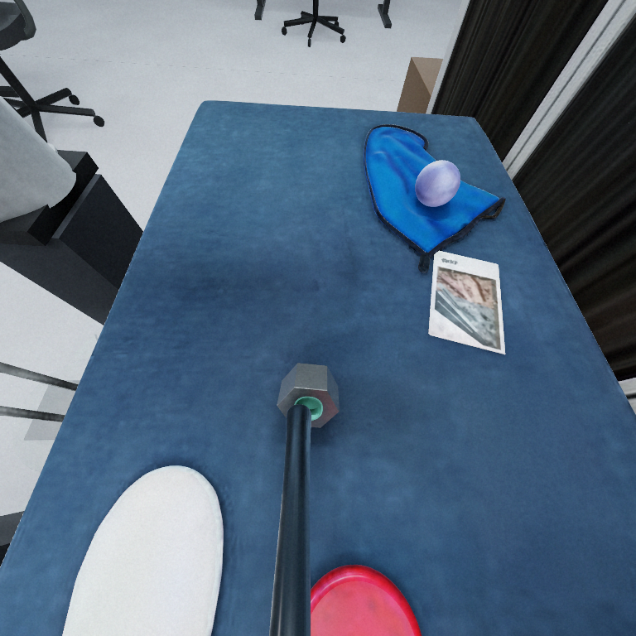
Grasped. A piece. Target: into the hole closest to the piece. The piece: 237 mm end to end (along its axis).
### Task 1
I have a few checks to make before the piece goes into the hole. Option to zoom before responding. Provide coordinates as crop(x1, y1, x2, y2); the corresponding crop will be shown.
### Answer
crop(220, 340, 400, 520)
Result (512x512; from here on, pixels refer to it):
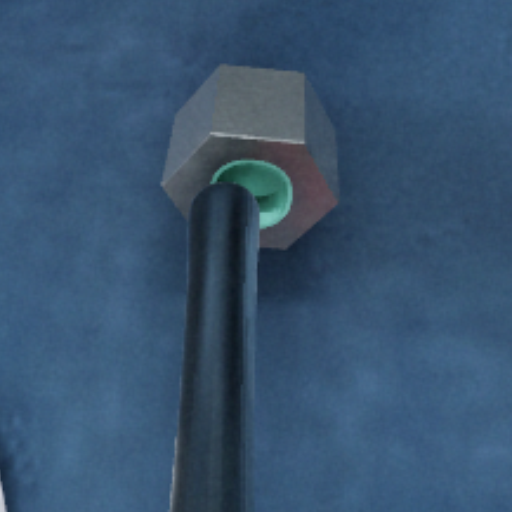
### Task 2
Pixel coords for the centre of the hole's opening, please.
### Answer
[250, 195]
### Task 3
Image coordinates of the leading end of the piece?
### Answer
[224, 207]
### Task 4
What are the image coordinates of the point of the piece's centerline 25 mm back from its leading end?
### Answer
[221, 285]
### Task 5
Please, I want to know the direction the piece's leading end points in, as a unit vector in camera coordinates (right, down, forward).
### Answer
[-0.03, -0.47, 0.88]
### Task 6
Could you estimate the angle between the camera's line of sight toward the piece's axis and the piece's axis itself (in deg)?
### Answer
48
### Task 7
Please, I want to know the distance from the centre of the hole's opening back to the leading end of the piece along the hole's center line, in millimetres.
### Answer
6.5
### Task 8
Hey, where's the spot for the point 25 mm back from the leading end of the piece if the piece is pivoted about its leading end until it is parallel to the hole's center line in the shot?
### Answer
[216, 286]
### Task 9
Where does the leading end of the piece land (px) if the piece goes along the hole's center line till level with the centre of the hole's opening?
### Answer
[226, 189]
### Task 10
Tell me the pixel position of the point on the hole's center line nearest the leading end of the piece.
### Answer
[249, 213]
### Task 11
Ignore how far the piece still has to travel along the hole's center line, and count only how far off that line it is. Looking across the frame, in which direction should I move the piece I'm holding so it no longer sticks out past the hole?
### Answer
To the right.
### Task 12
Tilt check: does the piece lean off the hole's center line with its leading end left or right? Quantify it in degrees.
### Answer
3° left
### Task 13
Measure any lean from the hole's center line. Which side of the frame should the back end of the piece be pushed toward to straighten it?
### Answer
Left
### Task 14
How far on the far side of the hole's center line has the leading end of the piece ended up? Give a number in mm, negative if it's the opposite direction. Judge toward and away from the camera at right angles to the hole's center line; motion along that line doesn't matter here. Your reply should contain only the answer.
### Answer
-1.8
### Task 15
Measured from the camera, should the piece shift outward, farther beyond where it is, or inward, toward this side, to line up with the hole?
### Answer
Outward
